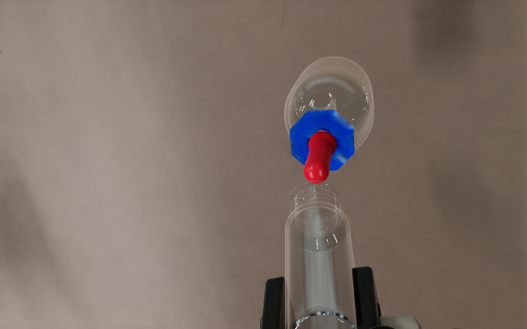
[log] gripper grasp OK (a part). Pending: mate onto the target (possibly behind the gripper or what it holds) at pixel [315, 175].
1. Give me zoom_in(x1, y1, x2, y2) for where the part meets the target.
zoom_in(270, 140, 390, 260)
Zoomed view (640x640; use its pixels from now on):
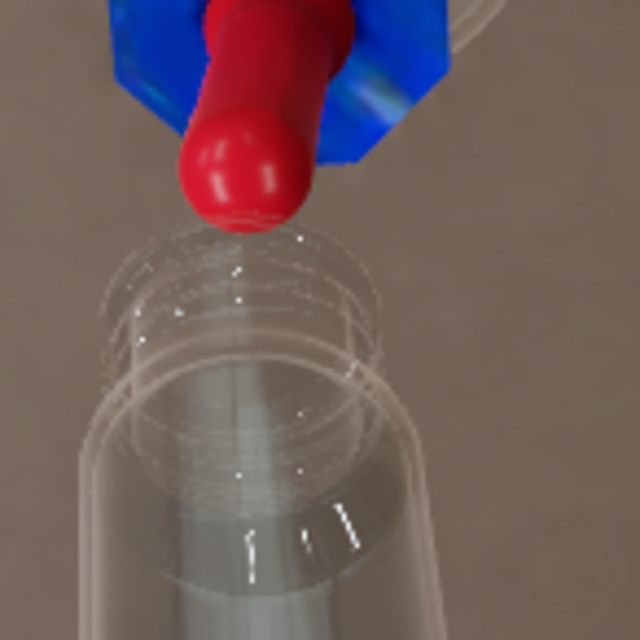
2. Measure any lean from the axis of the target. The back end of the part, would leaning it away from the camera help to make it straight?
No
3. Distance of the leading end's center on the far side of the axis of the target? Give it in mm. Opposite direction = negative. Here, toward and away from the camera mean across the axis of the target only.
-2.4
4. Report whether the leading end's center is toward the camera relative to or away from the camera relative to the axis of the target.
toward
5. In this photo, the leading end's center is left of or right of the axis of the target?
right
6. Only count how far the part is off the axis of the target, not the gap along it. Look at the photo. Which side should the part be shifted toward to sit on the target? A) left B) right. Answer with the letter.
A
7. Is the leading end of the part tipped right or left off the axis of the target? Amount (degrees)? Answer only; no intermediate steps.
left, 10°
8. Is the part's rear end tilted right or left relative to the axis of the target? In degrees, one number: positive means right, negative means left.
10
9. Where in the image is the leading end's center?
x=239, y=318
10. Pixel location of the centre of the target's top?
x=240, y=189
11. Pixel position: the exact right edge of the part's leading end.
x=378, y=334
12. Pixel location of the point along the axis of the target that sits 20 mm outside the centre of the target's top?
x=218, y=284
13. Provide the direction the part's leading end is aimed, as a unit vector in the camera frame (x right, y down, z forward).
[0.03, -0.59, 0.80]
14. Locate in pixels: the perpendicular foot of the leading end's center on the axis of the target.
x=205, y=336
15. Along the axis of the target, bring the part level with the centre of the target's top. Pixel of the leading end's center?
x=271, y=172
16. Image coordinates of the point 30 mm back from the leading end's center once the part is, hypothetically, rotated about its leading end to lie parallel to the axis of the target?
x=199, y=499
